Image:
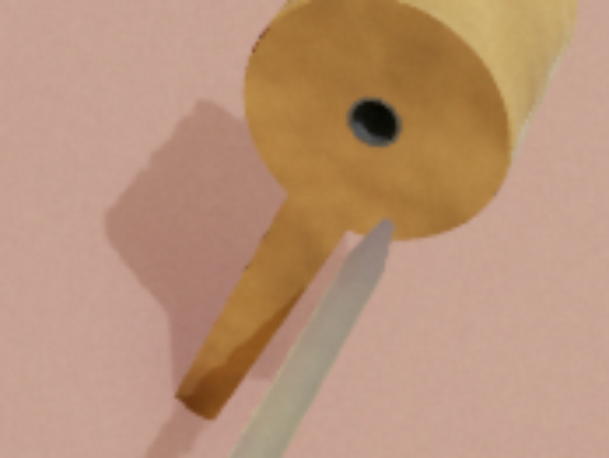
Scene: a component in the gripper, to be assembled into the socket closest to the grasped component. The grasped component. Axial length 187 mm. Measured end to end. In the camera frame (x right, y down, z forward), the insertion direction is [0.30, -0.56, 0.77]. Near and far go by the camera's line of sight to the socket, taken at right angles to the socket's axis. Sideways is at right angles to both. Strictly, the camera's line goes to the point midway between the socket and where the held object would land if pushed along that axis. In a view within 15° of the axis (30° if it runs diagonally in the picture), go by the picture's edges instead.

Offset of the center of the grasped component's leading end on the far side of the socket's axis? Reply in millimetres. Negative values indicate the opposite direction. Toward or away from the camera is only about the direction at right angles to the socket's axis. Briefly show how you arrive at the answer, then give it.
Leading end at (387, 224), socket at (374, 122)
Gap along the axis ≈ 2.8 mm
Pushed straight in, it lands at (395, 211)
Its miss has a component of 65.0 px away from the camera
Scale that way ≈ 7.83 px/mm
Offset = 65.0 / 7.83 = 8.3 mm
Answer: 8.3

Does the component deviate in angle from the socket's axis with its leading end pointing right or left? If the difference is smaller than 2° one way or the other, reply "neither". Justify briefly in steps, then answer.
Leading end at (387, 224)
30 mm back along its center line: (290, 394)
If it were straight, that would be at (288, 397)
The difference has a component of 0.7 px right
At about 10.98 px/mm, that's 0.7 / 10.98 = 0.1 mm
Its back end leans asin(0.1 / 30) = 0° that way
Answer: neither

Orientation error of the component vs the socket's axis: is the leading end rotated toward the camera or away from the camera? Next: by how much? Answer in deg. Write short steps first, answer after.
Leading end at (387, 224)
30 mm back along its center line: (290, 394)
If it were straight, that would be at (288, 397)
The difference has a component of 3.7 px toward the camera
At about 7.97 px/mm, that's 3.7 / 7.97 = 0.5 mm
Its back end leans asin(0.5 / 30) = 1° that way, so its leading end points away from the camera
Answer: away, 1°

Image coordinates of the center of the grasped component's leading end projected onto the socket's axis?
(365, 135)

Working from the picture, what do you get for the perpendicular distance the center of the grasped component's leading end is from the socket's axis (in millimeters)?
10.6 mm
